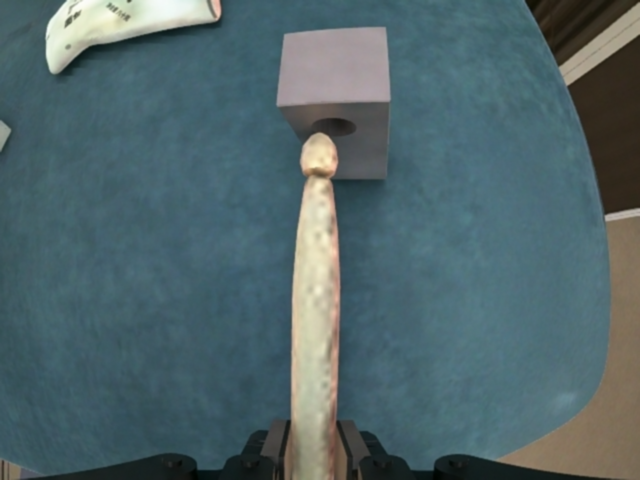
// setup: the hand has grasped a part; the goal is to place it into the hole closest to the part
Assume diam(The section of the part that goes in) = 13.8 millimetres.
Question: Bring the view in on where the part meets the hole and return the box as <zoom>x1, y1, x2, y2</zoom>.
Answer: <zoom>250, 90, 420, 260</zoom>
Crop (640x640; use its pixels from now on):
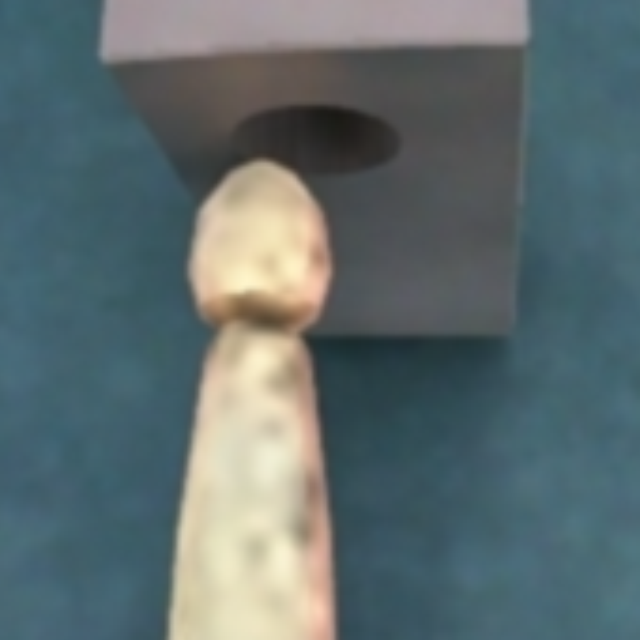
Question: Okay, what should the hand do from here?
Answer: Swing the part's tail end 4 degrees away from the camera, pivoting on its leading end. Move the part 0.0052 m right and 0.0031 m towards the camera. Then push it straight in.
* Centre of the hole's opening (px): (316, 142)
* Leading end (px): (262, 164)
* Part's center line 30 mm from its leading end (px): (255, 453)
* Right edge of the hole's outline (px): (402, 146)
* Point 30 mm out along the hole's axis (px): (306, 439)
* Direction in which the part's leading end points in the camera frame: [0.02, -0.99, 0.14]
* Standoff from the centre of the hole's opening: 0.0014 m
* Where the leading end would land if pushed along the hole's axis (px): (262, 152)
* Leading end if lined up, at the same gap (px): (315, 154)
